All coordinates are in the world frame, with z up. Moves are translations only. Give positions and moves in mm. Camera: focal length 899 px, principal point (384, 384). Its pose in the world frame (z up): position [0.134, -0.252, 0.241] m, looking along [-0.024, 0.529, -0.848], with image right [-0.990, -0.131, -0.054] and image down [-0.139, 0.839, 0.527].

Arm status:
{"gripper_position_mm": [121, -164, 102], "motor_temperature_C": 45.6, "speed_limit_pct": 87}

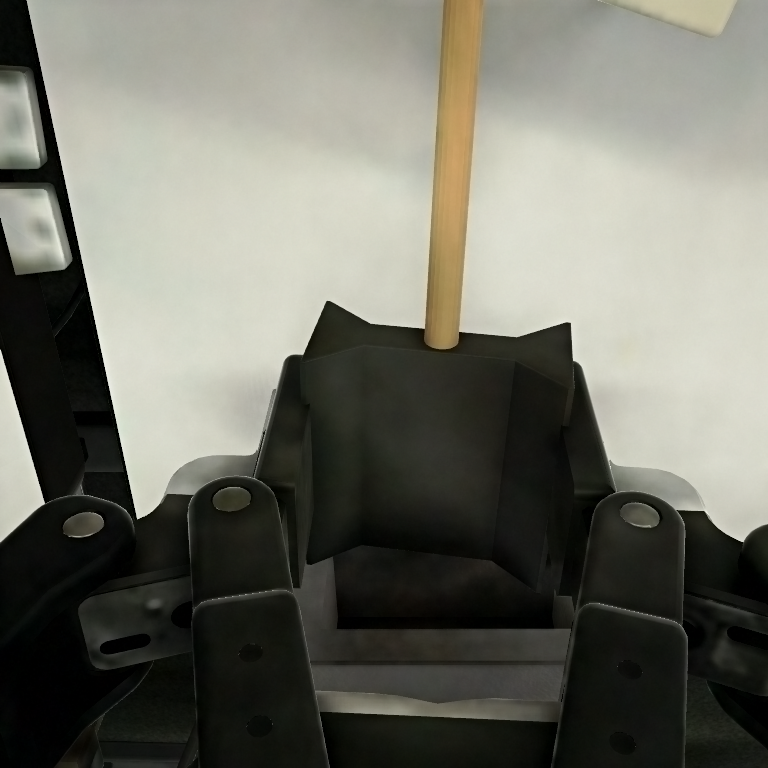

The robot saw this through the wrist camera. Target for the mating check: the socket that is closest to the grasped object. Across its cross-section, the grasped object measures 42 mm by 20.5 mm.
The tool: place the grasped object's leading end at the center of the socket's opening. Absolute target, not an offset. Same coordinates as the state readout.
[116, -155, 102]
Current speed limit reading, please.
87%
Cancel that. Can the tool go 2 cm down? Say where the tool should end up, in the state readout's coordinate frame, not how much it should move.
[121, -164, 82]
